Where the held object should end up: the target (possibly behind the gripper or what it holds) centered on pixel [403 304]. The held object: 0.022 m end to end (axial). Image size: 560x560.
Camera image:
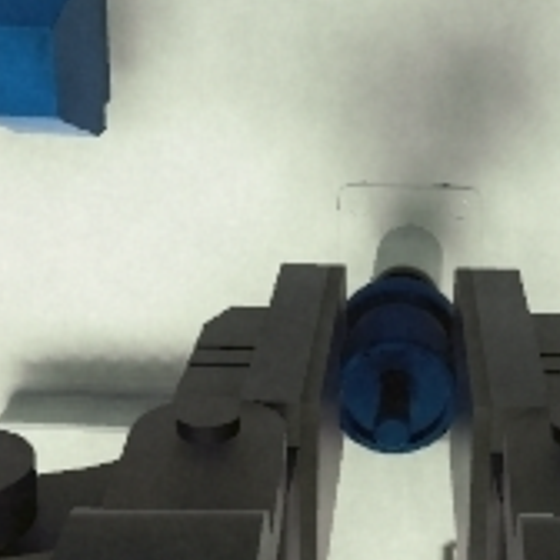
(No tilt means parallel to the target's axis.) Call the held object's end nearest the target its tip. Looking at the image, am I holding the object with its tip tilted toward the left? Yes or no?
Yes
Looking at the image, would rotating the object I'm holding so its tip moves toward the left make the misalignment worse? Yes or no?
Yes
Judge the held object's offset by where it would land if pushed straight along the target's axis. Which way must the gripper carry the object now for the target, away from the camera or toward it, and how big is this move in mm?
Toward the camera, 2.7 mm.
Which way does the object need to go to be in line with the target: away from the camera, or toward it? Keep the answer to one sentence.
It needs to go toward the camera.
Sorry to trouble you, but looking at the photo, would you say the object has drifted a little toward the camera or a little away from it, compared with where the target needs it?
away
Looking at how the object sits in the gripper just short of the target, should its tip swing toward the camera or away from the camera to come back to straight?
Its tip should swing 4° away from the camera.
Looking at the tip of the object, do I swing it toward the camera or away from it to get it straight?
Away
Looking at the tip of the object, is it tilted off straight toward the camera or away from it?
Toward
